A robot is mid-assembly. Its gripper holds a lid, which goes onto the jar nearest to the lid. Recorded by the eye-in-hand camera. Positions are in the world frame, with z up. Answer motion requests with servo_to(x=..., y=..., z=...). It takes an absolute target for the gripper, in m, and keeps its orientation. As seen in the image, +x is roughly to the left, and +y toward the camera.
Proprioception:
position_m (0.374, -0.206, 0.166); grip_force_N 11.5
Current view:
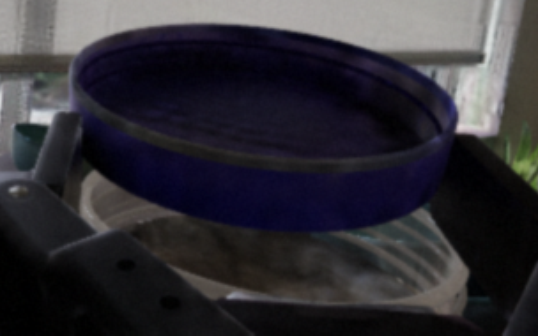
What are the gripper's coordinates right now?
(0.374, -0.206, 0.166)
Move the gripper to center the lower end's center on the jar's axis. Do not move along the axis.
servo_to(x=0.369, y=-0.195, z=0.166)
